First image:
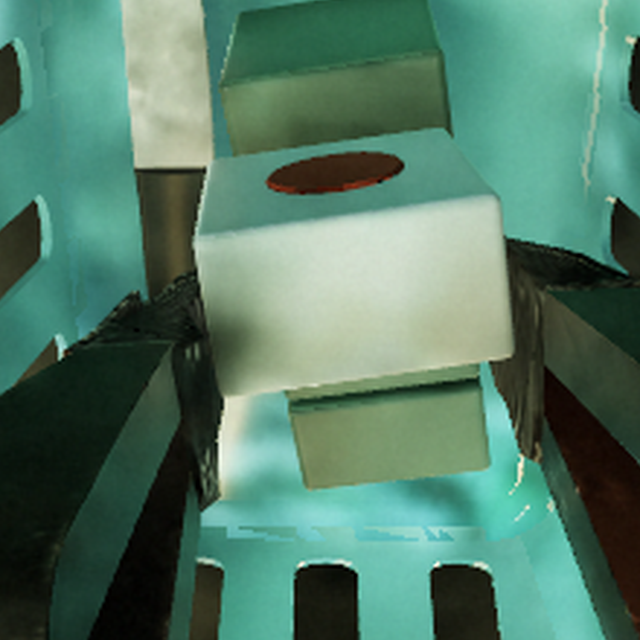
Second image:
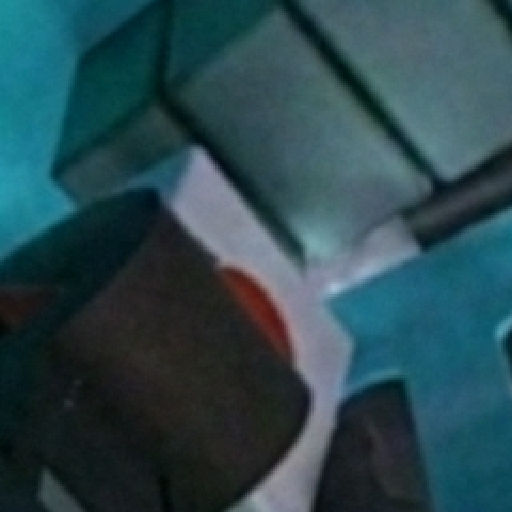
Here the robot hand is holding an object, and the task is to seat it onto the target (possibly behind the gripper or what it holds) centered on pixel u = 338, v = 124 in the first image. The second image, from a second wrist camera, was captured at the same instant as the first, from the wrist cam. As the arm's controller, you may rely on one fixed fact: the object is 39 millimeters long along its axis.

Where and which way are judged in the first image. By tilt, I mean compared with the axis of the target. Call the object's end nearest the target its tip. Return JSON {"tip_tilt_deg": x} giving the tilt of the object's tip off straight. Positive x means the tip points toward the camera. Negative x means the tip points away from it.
{"tip_tilt_deg": -11}

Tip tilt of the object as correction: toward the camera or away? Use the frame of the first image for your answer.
As correction, the tip should be tilted 11° toward the camera.

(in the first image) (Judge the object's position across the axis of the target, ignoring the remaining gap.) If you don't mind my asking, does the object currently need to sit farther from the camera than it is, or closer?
closer

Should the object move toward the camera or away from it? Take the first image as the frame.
toward

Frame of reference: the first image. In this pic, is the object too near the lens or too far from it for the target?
Too far

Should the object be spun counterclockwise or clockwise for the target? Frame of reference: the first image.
Counterclockwise

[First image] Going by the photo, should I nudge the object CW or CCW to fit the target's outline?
Nudge it 2° CCW.

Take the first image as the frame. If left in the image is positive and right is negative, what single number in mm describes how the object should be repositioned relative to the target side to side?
-1 mm

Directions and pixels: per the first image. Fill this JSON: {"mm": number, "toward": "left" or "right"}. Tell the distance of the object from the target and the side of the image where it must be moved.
{"mm": 1, "toward": "right"}

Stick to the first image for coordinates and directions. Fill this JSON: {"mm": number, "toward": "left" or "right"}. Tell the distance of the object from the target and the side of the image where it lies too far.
{"mm": 1, "toward": "left"}

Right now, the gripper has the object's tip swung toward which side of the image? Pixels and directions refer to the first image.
Left

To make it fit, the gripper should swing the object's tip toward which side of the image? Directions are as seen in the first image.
Right

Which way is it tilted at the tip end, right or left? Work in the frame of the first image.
left
